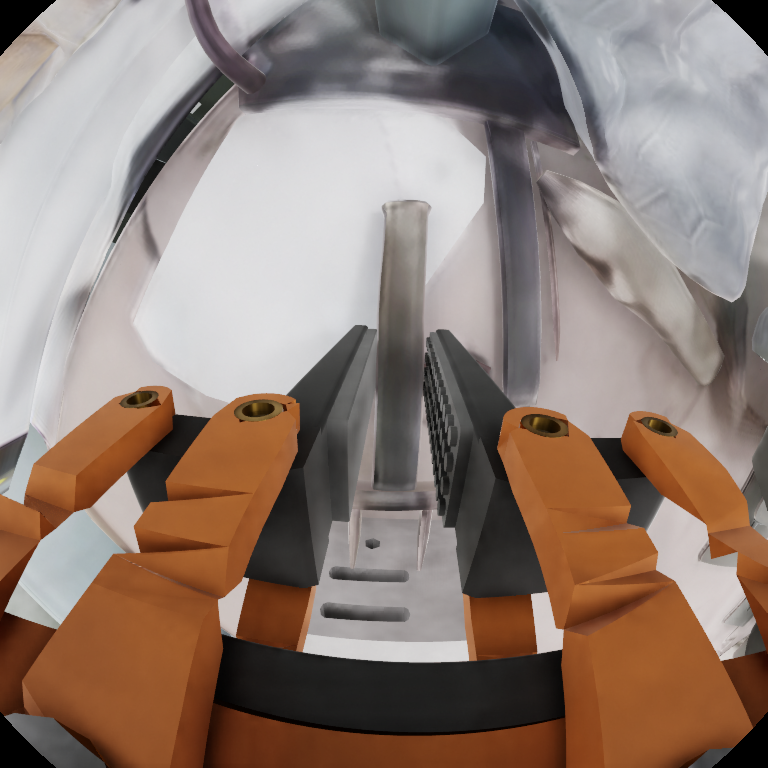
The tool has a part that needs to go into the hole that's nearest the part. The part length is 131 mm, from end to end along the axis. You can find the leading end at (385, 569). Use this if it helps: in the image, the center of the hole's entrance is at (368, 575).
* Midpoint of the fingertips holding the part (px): (400, 362)
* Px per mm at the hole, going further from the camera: 1.9
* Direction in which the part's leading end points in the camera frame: [-0.04, 1.00, 0.03]
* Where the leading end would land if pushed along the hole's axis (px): (385, 576)

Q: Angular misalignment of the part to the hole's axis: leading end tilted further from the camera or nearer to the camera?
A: Nearer

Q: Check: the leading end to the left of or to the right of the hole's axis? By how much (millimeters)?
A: Right, 6 mm

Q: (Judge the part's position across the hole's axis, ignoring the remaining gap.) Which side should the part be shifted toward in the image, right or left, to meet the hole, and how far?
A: Left, 6 mm

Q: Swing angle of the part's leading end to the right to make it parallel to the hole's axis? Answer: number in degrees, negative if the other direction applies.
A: +1.4

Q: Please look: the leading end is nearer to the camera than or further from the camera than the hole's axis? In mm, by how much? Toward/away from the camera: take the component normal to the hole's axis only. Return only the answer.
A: Nearer, 1 mm

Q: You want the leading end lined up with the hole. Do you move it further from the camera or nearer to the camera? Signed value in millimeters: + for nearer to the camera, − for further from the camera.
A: -1
